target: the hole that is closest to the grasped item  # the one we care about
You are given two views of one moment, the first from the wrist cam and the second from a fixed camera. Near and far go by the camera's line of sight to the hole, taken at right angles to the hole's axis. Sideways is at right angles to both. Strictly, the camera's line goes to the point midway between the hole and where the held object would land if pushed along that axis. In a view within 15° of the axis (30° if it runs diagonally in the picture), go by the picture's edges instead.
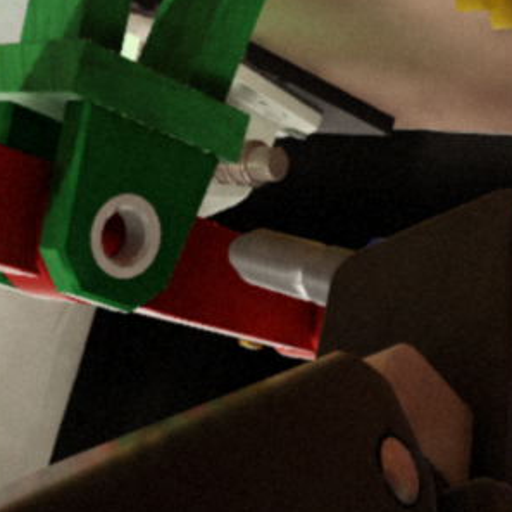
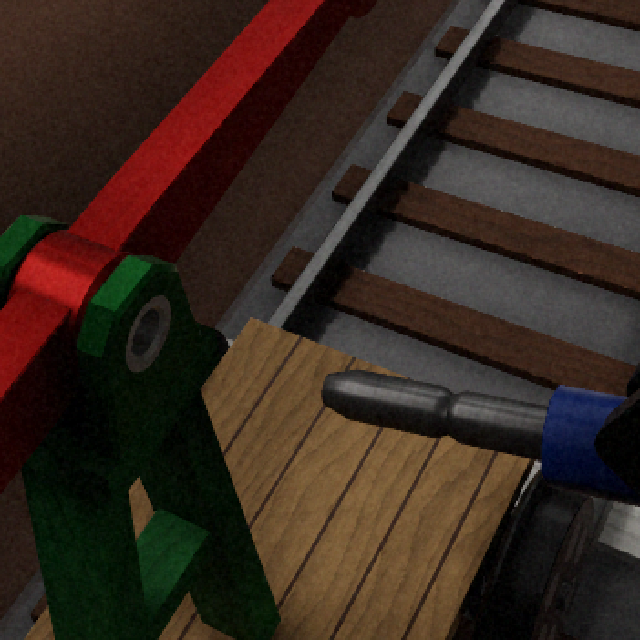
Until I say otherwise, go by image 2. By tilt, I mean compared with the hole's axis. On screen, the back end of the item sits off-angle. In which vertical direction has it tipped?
Up
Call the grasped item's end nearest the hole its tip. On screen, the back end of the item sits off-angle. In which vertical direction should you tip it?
Down
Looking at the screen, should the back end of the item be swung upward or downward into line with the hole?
downward
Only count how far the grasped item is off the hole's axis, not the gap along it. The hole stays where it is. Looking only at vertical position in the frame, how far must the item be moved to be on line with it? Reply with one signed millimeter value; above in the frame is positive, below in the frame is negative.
-2.3 mm
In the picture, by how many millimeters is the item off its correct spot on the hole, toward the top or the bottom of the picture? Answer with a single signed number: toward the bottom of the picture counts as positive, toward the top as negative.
-2.3 mm
